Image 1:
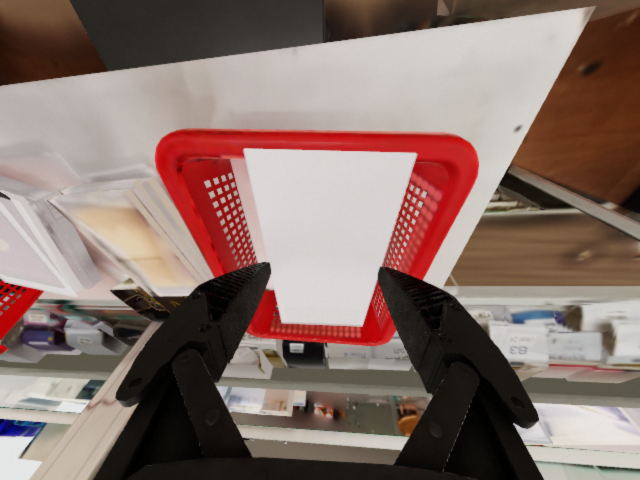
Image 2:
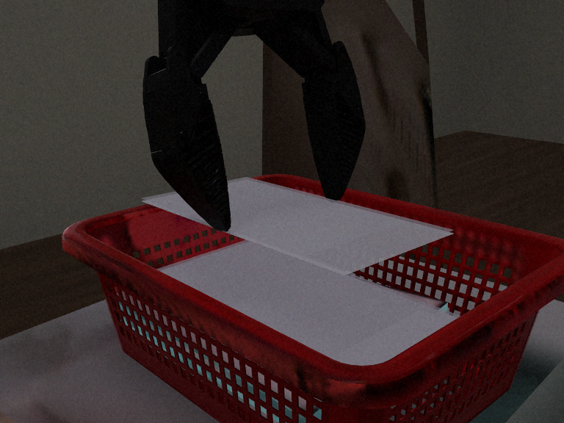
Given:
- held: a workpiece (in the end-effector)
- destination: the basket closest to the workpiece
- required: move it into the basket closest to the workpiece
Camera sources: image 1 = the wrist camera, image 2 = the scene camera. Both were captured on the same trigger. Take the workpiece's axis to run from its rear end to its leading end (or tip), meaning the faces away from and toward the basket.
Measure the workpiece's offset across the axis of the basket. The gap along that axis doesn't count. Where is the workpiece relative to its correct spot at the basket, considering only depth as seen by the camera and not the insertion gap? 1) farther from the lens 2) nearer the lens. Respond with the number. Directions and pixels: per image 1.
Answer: 2
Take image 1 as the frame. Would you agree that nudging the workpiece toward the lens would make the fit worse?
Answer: Yes
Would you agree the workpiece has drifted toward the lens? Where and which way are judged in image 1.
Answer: Yes
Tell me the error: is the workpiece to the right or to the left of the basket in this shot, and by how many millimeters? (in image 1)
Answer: To the right, 8.9 millimeters
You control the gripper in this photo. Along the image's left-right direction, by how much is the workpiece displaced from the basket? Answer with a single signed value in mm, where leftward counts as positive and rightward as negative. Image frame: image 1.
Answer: -8.9 mm
